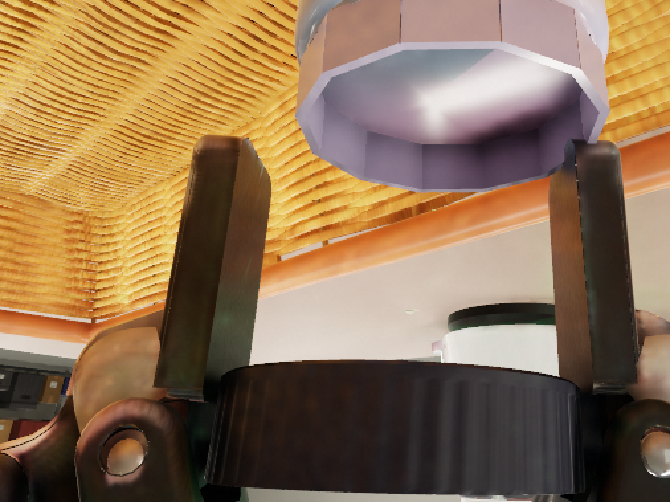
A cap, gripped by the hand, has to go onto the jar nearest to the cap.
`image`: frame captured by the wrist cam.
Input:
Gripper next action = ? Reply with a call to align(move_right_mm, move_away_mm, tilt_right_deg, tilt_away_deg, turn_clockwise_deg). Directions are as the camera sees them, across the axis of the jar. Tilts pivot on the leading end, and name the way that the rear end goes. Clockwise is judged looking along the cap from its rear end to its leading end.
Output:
align(6.8, -16.4, 1, 0, 0)
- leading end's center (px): (402, 384)
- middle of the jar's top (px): (452, 134)
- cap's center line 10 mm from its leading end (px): (399, 458)
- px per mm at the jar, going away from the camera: 3.2
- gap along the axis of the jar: 33.9 mm
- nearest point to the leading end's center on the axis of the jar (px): (453, 370)
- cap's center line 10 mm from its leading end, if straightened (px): (400, 458)
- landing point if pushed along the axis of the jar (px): (408, 179)
